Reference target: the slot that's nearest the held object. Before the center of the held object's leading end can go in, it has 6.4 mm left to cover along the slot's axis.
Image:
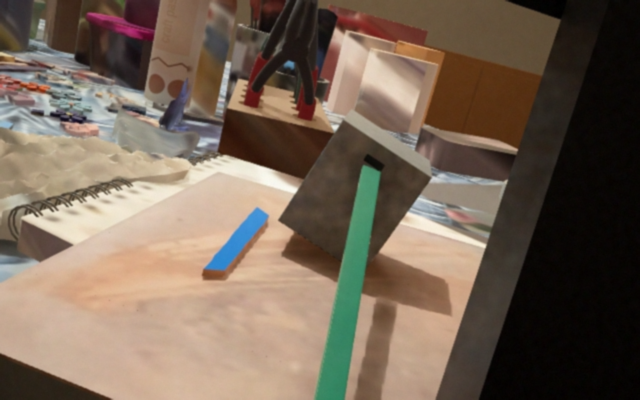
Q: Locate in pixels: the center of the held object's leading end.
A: (371, 170)

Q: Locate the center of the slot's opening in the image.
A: (374, 162)

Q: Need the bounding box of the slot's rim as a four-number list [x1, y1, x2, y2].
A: [362, 153, 385, 171]

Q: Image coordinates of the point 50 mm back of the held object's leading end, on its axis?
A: (362, 218)

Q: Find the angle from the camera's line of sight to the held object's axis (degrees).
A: 23 degrees

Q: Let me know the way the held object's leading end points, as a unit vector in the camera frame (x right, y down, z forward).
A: [0.14, -0.43, 0.89]

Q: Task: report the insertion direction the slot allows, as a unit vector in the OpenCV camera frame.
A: [0.14, -0.25, 0.96]

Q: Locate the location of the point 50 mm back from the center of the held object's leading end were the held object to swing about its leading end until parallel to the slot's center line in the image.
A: (363, 196)

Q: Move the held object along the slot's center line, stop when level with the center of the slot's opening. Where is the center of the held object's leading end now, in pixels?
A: (372, 167)

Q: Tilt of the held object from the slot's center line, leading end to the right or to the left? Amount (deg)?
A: 0 degrees

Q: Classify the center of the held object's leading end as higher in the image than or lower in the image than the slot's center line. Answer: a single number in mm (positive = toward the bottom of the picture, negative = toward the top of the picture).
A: 2

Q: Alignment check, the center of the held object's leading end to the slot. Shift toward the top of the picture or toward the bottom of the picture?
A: up

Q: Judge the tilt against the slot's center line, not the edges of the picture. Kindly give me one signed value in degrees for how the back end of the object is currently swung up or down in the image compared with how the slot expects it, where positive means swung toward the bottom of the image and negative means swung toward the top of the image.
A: +11°

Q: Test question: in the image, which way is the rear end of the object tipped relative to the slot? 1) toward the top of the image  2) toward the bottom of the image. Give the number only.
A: 2

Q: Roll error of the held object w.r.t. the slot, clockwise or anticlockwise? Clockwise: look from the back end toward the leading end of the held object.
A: anticlockwise

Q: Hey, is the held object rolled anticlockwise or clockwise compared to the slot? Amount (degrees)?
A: anticlockwise, 11 degrees
